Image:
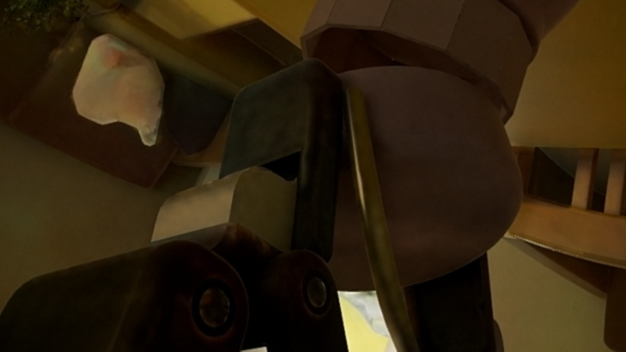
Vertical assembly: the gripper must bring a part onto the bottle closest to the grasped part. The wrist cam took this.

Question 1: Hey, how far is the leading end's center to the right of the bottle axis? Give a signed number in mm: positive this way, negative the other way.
0
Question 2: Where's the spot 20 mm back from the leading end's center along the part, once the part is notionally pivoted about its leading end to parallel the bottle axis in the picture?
(342, 241)
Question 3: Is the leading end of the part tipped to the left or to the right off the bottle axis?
Left
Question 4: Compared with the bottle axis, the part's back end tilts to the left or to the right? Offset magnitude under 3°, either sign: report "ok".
Right
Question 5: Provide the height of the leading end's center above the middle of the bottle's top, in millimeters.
19
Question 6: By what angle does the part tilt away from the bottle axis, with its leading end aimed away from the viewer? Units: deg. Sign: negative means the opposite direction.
25
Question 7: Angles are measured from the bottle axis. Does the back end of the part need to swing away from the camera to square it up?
Yes
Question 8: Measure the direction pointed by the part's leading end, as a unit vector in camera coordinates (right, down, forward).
[-0.14, -0.74, 0.66]
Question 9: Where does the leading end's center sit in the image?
(374, 157)
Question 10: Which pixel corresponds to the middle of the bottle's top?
(402, 86)
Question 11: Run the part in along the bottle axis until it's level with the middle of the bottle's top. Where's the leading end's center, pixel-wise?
(401, 87)
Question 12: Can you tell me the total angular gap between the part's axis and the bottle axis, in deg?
35
